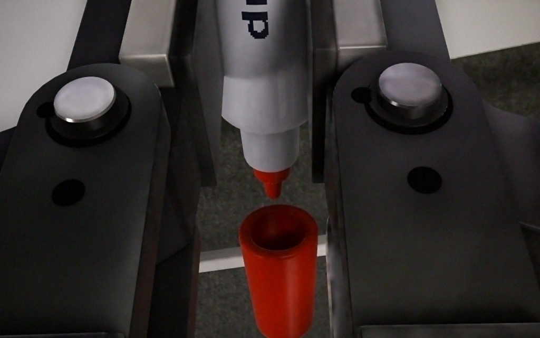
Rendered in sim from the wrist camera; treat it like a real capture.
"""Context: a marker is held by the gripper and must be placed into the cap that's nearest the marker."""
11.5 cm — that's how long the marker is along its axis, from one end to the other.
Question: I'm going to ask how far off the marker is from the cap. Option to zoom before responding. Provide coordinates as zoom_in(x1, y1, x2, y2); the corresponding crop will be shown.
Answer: zoom_in(130, 10, 430, 310)
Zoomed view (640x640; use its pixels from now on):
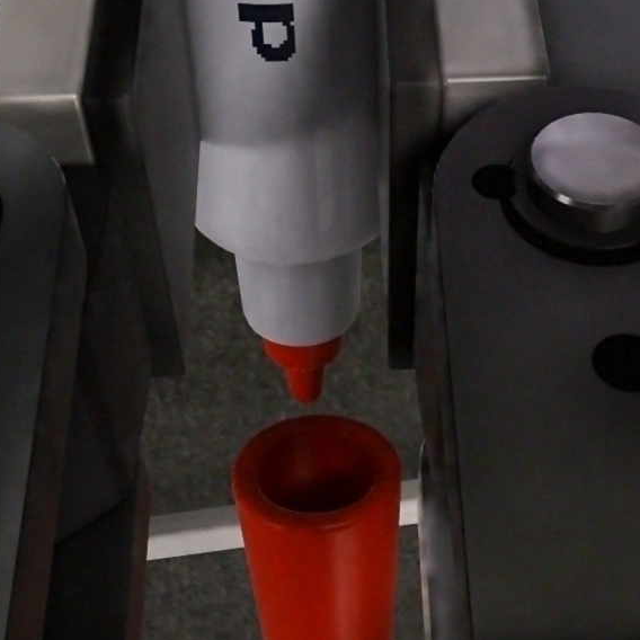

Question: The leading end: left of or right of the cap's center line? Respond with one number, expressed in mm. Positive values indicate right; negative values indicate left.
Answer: -0.4

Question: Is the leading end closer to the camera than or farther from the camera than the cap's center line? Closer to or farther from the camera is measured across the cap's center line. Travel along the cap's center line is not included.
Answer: farther

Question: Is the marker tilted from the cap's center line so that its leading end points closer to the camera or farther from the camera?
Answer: farther

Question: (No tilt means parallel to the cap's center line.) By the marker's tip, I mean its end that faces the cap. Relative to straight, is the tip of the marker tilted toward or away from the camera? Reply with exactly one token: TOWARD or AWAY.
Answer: AWAY

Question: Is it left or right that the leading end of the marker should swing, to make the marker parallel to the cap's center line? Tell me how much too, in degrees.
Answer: 1 degree right

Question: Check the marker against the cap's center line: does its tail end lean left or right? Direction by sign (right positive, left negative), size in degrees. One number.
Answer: +1
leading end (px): (307, 405)
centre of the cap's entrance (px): (316, 465)
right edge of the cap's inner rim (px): (378, 461)
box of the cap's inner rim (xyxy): [254, 425, 377, 509]
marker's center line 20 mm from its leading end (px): (297, 239)
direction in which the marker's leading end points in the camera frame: [0.04, 0.72, 0.70]

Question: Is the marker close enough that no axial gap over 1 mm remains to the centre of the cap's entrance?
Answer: no
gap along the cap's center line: 5.2 mm
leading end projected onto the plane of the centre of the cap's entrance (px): (310, 447)
